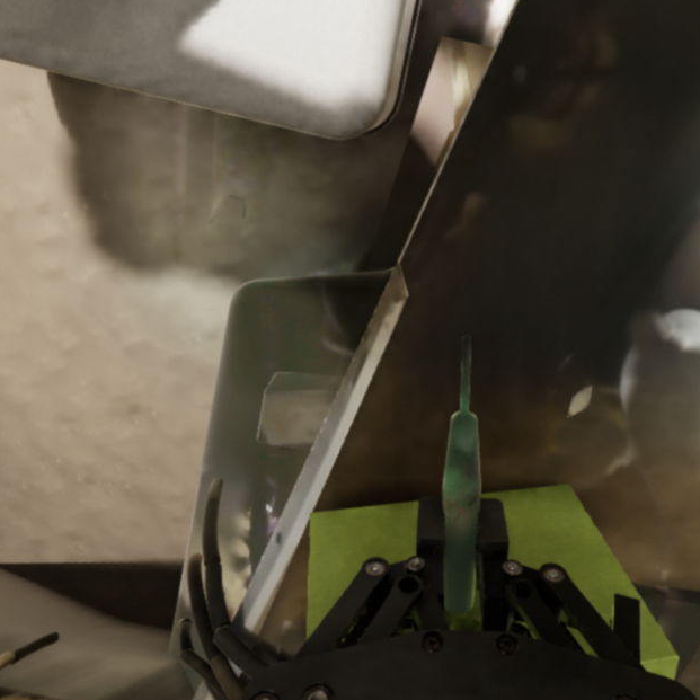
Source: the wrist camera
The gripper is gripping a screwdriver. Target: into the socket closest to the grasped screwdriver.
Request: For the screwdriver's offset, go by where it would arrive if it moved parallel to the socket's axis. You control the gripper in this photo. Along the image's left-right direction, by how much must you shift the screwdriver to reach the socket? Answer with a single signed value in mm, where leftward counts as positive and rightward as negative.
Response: -3.2 mm

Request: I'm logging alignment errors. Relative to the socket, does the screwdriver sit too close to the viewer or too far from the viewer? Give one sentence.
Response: It sits too far from the viewer.
